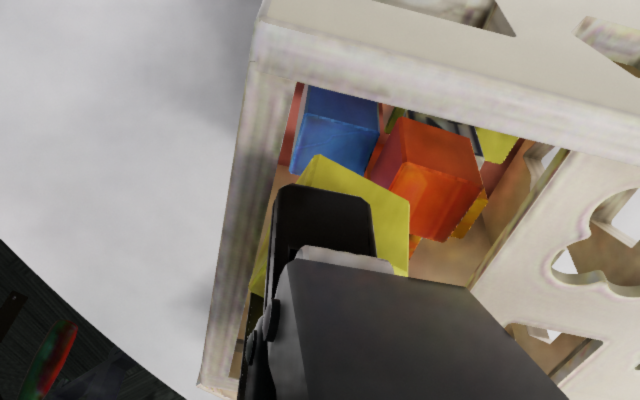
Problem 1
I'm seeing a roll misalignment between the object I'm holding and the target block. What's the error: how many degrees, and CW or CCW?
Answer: 13.0° CW

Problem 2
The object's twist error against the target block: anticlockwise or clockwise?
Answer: The twist error is clockwise.

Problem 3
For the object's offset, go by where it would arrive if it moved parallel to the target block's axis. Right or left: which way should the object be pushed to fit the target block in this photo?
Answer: It should be pushed to the left.

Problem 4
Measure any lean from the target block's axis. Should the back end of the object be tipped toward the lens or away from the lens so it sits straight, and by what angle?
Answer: Away from the lens, 2.0°

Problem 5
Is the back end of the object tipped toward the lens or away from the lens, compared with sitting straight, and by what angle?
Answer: Toward the lens, 2.0°

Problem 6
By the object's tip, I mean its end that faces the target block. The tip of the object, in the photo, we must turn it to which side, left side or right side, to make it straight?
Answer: left

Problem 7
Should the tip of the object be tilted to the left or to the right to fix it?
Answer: The tip should be tilted to the left.

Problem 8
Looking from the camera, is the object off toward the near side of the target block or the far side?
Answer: Near side

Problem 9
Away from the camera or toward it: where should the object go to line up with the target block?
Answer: Away from it

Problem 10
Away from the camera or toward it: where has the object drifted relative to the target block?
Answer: Toward it
